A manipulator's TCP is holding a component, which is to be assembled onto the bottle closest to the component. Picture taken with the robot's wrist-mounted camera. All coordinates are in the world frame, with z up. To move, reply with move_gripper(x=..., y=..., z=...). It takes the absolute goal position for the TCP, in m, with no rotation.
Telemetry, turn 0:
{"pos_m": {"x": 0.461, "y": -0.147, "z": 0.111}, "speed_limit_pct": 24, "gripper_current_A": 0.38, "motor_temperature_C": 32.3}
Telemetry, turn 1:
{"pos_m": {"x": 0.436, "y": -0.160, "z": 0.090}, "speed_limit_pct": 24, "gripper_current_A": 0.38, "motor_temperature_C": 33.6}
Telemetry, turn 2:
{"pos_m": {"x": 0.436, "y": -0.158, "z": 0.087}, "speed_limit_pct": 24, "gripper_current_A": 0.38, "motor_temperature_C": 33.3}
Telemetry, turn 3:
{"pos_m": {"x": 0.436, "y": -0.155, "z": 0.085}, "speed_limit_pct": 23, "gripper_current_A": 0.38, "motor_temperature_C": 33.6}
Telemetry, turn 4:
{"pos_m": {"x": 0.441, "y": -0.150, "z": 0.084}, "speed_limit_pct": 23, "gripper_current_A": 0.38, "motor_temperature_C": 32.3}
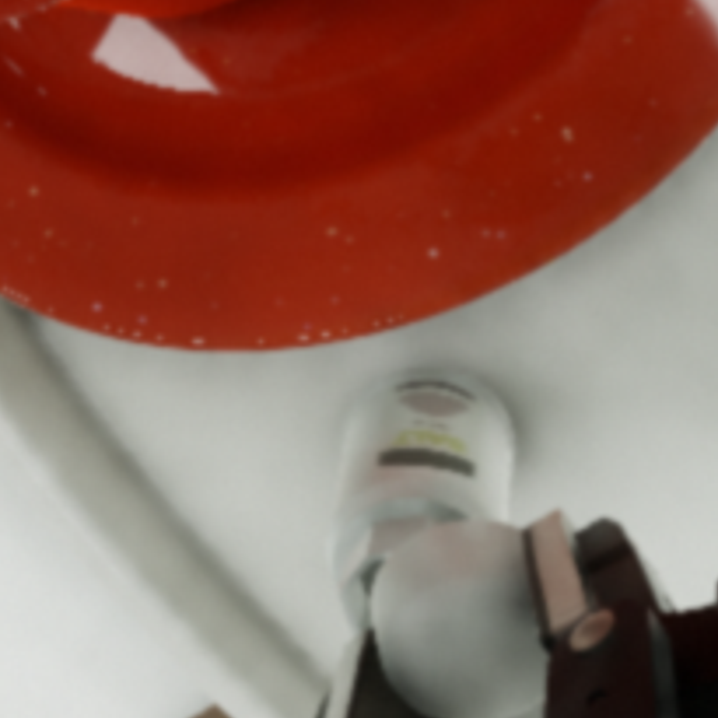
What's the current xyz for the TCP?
{"x": 0.441, "y": -0.150, "z": 0.084}
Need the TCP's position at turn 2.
{"x": 0.436, "y": -0.158, "z": 0.087}
